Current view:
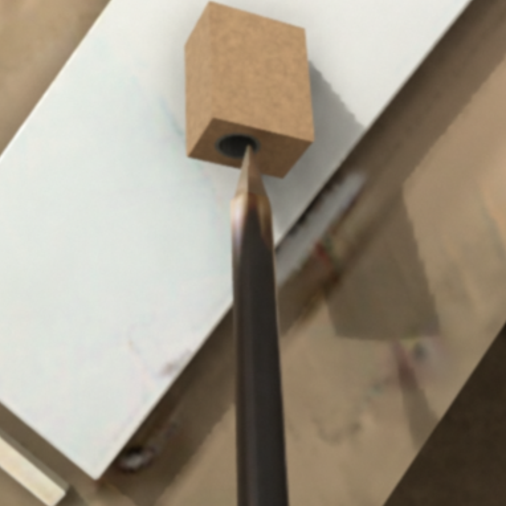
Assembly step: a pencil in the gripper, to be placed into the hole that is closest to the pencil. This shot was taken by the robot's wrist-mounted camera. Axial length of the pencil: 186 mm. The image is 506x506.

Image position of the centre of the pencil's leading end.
[249, 146]
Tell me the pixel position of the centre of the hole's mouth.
[237, 146]
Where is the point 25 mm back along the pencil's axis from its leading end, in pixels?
[253, 248]
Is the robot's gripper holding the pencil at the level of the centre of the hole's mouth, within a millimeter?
Yes
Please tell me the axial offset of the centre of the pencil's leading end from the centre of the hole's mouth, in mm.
0 mm
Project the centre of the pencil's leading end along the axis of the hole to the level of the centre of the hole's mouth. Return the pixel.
[249, 145]
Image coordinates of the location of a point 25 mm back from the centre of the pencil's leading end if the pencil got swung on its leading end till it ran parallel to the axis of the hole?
[254, 262]
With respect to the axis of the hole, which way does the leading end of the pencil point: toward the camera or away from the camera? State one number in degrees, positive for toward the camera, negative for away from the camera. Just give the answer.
-10
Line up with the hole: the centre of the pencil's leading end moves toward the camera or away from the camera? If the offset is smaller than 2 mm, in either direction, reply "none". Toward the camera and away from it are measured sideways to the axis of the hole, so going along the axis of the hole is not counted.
none
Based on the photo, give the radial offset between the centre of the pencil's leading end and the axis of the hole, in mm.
2 mm
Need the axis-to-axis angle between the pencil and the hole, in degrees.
10°
